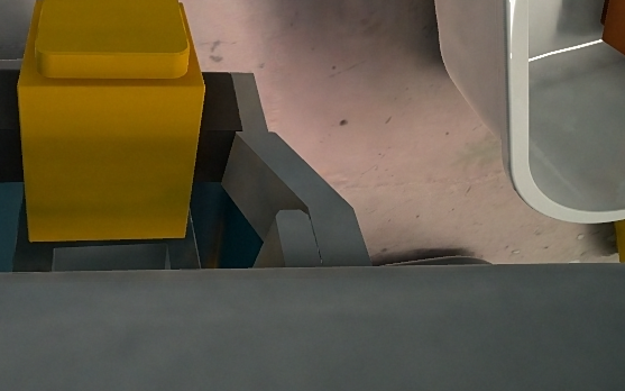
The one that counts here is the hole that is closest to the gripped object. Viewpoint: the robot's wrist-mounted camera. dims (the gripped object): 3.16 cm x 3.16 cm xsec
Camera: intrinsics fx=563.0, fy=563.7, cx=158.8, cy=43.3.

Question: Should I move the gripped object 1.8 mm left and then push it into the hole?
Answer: Not yet. That move goes the wrong way. Shift the gripped object 1.8 mm right. Then slide it straight in.

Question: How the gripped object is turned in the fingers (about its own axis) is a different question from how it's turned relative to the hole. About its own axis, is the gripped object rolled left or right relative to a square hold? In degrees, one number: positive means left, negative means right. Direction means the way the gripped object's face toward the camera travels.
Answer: -1.1

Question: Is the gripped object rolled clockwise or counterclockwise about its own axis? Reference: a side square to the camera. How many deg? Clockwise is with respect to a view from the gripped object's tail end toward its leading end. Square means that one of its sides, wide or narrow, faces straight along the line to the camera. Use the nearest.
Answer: Counterclockwise, 1.8°
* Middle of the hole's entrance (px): (112, 296)
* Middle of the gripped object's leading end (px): (107, 182)
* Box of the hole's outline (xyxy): [45, 243, 182, 363]
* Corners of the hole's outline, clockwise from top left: (53, 248), (167, 243), (182, 354), (45, 363)
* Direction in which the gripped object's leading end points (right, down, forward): [-0.07, 0.85, 0.52]
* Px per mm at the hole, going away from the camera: 3.4
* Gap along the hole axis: 41.1 mm
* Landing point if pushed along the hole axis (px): (105, 295)
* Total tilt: 0.6°
